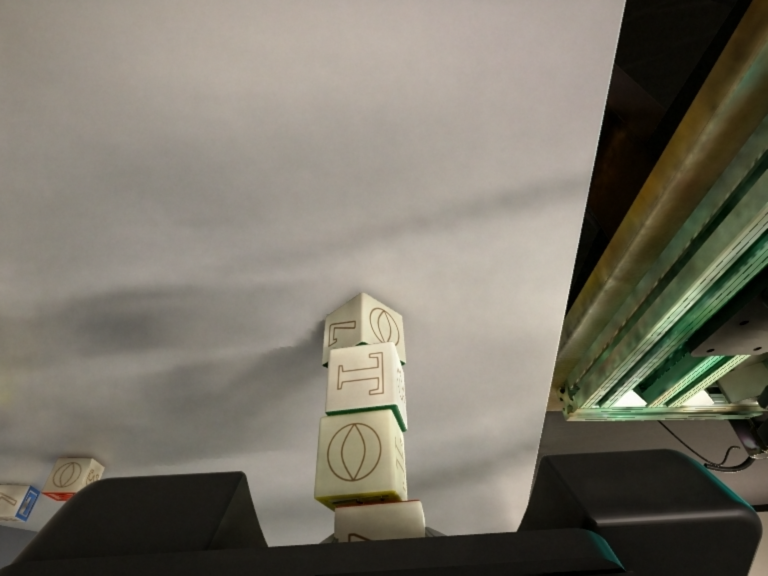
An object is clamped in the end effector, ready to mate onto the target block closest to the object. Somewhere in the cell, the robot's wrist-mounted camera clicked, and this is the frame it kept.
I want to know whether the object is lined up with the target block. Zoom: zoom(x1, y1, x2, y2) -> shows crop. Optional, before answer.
zoom(240, 356, 460, 576)
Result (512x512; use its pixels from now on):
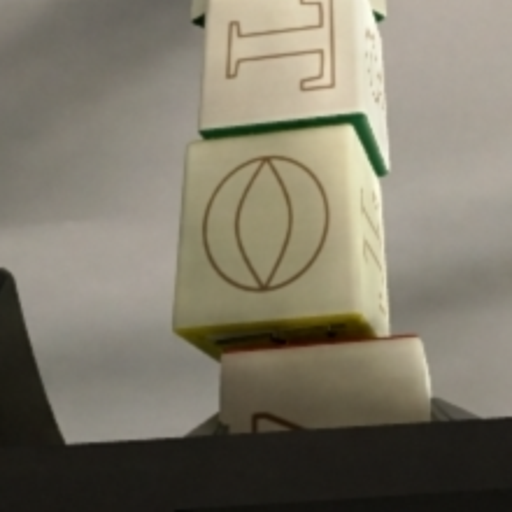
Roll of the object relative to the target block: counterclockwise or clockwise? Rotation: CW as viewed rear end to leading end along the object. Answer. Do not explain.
clockwise
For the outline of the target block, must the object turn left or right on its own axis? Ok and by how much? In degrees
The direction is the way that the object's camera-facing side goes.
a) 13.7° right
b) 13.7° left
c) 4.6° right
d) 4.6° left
d
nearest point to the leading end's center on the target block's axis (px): (287, 362)
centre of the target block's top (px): (287, 346)
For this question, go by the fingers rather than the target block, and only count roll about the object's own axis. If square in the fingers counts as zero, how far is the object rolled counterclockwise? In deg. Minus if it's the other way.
7.8
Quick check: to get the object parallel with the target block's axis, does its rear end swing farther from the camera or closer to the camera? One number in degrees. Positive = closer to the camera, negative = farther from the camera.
0.3
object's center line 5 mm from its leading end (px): (333, 396)
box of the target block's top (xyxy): [167, 316, 392, 371]
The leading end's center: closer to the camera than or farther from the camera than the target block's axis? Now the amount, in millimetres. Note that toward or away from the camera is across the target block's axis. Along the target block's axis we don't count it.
0 mm
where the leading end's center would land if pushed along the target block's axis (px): (331, 344)
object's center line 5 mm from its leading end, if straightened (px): (332, 396)
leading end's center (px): (331, 360)
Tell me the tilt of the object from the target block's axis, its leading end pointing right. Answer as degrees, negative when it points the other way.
-1.2
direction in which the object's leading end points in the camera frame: [-0.06, -0.76, 0.65]
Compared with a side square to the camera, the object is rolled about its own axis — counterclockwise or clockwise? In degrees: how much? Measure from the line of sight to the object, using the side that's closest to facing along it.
6.5° counterclockwise
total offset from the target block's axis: 7 mm
